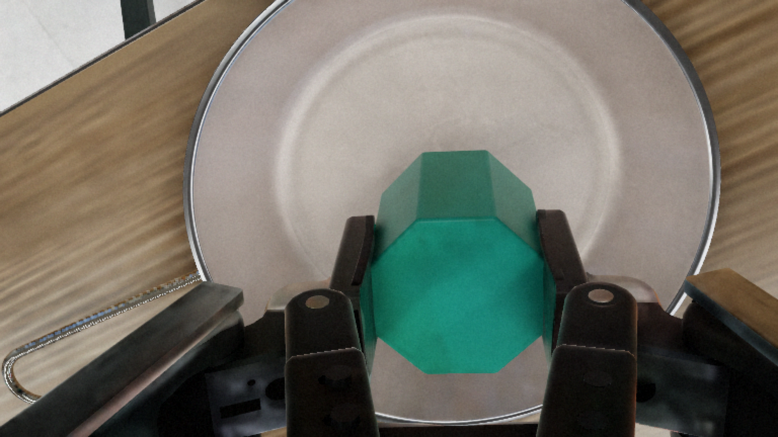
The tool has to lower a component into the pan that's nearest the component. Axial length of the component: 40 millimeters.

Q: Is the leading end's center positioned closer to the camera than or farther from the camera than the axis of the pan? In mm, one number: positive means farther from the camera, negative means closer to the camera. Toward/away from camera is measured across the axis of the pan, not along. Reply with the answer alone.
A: 0
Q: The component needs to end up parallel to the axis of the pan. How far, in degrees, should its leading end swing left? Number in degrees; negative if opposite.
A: 3
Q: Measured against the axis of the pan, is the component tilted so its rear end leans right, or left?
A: Left
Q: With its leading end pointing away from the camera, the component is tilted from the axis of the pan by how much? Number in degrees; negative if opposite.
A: 1
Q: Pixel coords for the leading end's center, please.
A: [456, 219]
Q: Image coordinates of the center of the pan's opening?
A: [450, 214]
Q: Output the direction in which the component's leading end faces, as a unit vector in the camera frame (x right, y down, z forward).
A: [0.07, -0.42, 0.91]
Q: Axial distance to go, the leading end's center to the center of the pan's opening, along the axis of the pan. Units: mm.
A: 4 mm
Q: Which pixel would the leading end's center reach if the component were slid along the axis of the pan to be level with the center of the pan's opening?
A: [455, 213]
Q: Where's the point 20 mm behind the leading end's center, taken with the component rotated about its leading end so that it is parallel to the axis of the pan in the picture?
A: [462, 256]
